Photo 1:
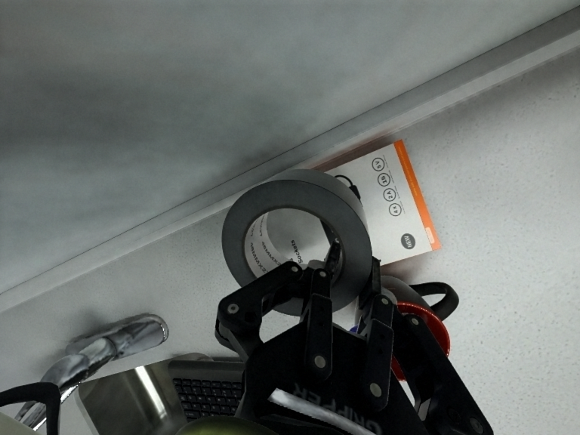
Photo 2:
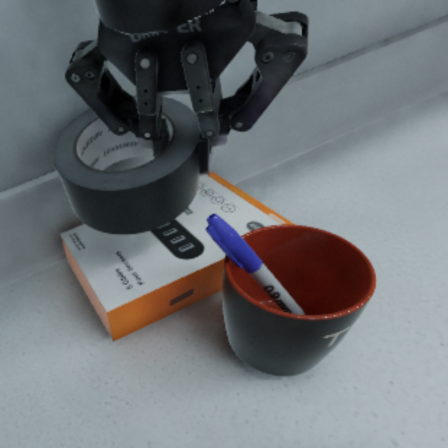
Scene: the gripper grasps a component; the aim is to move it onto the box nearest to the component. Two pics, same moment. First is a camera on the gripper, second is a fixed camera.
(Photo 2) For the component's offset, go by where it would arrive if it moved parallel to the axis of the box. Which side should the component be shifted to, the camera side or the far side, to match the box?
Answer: The camera side, 3 mm.
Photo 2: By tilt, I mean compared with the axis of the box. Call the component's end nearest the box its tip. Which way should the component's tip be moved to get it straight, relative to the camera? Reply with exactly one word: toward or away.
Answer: toward
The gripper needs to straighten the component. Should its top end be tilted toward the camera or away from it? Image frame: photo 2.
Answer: away
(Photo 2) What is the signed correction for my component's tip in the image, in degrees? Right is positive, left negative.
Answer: -1.6°
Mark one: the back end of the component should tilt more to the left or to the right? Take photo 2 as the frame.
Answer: right
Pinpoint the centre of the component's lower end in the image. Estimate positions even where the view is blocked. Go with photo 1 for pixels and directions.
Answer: (303, 229)
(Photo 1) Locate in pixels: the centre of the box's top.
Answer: (335, 225)
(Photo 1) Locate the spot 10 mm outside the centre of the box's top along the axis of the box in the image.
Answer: (335, 226)
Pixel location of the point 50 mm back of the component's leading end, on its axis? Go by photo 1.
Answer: (291, 255)
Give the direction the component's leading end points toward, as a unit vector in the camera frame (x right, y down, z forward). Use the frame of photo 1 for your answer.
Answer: [0.25, -0.35, 0.91]
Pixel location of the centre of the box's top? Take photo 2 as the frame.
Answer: (168, 229)
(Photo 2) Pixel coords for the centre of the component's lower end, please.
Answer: (131, 185)
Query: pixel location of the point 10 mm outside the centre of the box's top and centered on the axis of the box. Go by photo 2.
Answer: (167, 221)
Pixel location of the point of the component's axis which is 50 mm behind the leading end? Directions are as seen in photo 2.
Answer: (123, 138)
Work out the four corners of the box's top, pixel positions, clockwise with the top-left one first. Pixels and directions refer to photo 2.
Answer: (59, 233), (212, 170), (297, 225), (105, 312)
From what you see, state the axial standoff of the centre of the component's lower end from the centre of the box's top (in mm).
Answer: 54 mm
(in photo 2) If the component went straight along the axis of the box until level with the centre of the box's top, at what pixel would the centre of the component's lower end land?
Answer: (137, 231)
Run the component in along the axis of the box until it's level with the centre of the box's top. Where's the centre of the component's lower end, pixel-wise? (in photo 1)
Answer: (310, 220)
